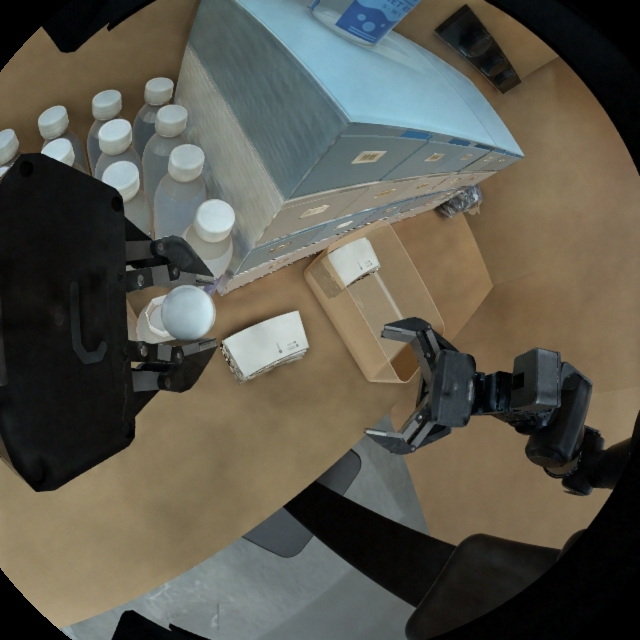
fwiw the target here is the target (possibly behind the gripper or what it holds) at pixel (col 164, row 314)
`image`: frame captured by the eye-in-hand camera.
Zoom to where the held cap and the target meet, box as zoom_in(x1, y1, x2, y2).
zoom_in(80, 210, 240, 370)
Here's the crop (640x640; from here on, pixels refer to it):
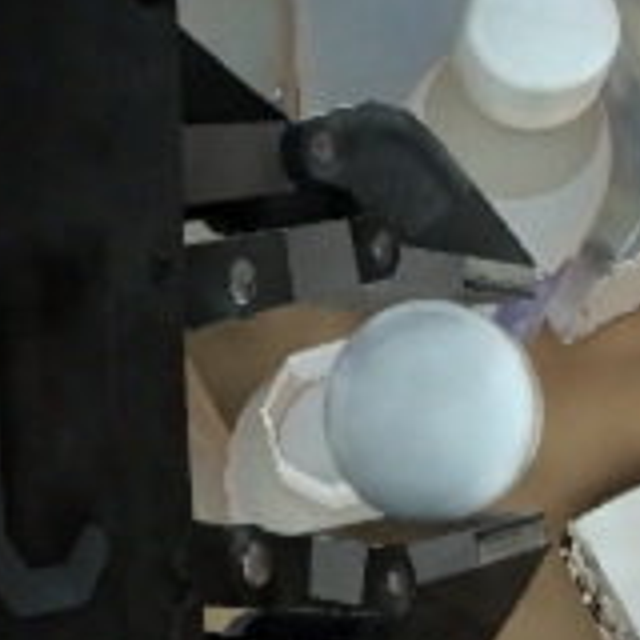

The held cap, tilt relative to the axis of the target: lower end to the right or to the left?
Right

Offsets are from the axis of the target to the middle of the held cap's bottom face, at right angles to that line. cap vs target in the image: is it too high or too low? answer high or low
low

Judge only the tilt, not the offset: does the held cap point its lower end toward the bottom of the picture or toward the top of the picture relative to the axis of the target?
Up
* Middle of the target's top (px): [337, 416]
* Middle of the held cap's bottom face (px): [441, 411]
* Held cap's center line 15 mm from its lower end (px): [428, 412]
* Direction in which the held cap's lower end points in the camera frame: [-0.33, -0.03, 0.94]
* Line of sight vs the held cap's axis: 7.3°

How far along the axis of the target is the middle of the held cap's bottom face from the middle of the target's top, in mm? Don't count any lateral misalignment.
Unclear when looking along the axis: probably 8 to 28 mm. A look from the side would help.
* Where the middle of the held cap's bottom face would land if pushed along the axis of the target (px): [435, 435]
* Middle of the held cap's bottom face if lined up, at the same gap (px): [334, 391]
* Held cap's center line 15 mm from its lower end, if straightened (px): [448, 387]
